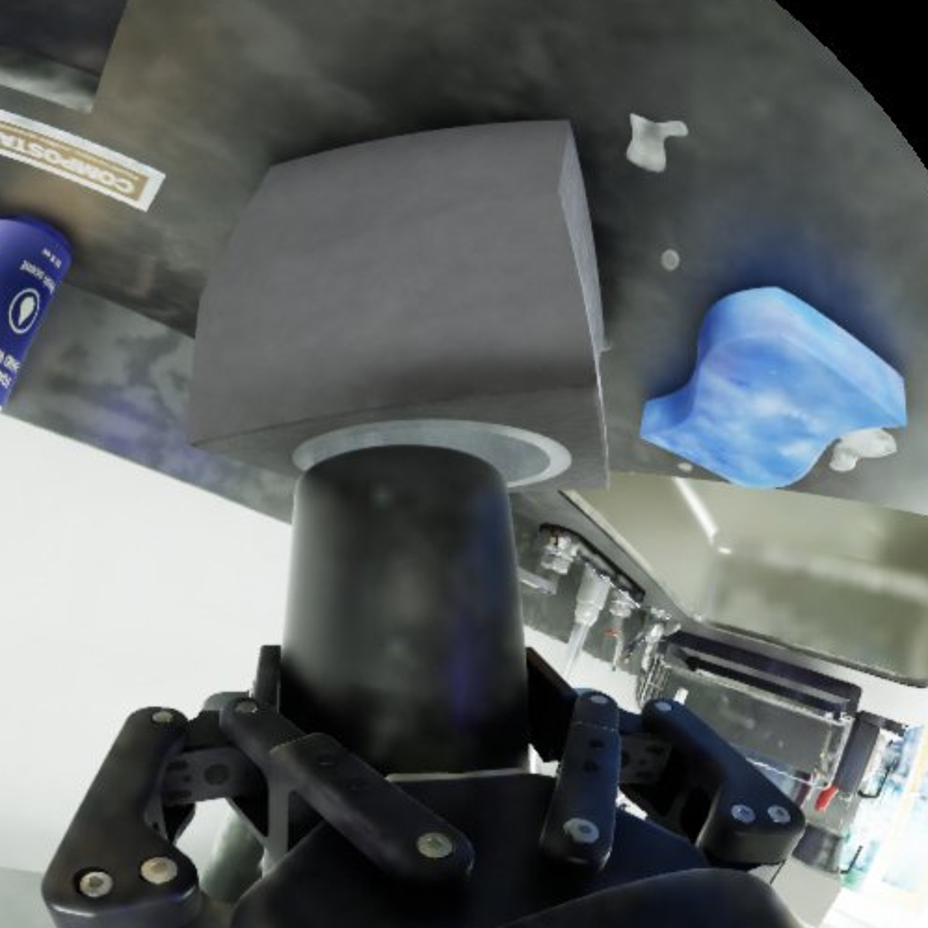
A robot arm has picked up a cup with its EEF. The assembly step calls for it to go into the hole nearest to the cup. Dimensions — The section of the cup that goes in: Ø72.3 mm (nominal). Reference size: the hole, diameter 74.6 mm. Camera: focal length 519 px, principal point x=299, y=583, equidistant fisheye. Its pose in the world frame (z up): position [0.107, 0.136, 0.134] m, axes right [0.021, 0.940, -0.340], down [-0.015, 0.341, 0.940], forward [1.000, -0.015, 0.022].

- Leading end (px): x=401, y=485
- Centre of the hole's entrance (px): x=431, y=464
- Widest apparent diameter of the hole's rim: 237 px
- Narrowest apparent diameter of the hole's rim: 60 px
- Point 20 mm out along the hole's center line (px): x=432, y=527
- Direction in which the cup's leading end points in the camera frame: [0.03, -0.99, 0.17]
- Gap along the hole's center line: 5 mm
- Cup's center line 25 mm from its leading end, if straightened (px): x=400, y=561
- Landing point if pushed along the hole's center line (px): x=401, y=469
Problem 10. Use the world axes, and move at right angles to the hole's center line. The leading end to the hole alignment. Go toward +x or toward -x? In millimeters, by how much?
9 mm -x
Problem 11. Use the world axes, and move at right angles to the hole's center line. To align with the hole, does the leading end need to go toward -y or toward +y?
+y
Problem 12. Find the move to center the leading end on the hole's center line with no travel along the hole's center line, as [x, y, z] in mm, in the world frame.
[-9.2, 7.8, -2.8]
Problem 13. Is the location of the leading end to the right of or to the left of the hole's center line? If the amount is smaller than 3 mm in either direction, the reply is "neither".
Left
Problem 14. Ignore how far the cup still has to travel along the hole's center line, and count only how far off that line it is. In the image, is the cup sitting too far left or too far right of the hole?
Left
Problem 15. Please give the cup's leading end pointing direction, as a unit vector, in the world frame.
[0.19, -0.31, -0.93]
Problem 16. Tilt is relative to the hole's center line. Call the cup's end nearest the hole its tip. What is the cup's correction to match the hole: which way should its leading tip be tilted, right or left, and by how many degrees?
Right, 2 degrees
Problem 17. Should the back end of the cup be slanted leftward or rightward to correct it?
It should be slanted leftward.
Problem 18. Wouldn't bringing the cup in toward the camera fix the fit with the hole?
Yes
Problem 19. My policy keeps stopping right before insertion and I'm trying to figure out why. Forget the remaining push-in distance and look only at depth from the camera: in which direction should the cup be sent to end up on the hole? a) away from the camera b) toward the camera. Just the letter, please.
b
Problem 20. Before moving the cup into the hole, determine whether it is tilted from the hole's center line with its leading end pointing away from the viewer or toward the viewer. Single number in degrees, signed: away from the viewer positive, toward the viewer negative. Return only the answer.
9
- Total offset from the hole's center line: 12 mm
